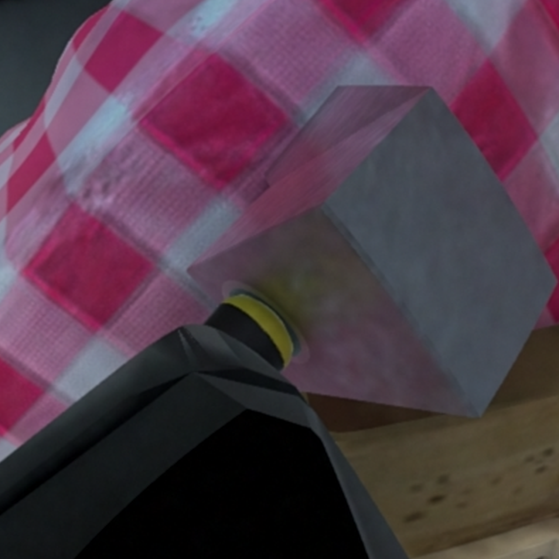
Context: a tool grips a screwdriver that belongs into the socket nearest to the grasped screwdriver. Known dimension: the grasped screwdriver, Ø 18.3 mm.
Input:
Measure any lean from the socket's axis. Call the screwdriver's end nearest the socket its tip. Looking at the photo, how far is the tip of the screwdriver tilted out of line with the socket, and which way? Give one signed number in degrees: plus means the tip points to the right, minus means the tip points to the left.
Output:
3.3°
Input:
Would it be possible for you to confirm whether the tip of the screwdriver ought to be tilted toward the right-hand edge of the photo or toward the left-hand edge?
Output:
It ought to be tilted toward the left-hand edge.
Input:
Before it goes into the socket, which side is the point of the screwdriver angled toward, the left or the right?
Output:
It's angled toward the right.
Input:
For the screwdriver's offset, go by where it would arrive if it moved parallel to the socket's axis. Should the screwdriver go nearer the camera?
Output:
No
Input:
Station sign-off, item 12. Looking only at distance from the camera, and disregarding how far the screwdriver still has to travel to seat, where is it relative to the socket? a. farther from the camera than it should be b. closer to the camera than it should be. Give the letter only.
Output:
b
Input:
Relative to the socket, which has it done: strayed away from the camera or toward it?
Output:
toward
